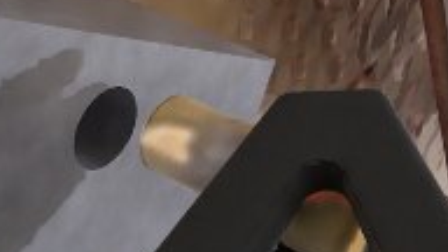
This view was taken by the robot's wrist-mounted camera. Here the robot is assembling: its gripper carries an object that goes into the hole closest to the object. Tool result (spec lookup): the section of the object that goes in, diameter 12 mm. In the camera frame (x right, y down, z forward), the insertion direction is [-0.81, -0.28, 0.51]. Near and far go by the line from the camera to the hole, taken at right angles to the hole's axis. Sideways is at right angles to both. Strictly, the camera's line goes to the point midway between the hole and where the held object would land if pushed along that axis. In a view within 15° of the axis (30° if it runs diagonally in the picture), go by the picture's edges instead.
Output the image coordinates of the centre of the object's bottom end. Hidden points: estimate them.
(164, 130)
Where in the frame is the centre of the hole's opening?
(106, 128)
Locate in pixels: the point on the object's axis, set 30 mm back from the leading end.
(341, 218)
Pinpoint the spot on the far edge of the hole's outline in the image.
(129, 139)
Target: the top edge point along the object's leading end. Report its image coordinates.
(182, 94)
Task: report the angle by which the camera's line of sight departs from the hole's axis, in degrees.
53.4°
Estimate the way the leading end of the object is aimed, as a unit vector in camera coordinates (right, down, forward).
[-0.81, -0.30, 0.51]
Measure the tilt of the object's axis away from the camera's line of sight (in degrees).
56.6°
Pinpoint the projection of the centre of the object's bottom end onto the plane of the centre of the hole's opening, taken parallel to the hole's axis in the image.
(110, 104)
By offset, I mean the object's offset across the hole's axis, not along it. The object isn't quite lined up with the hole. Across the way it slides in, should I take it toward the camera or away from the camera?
away
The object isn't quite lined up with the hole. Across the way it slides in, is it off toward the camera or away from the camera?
toward
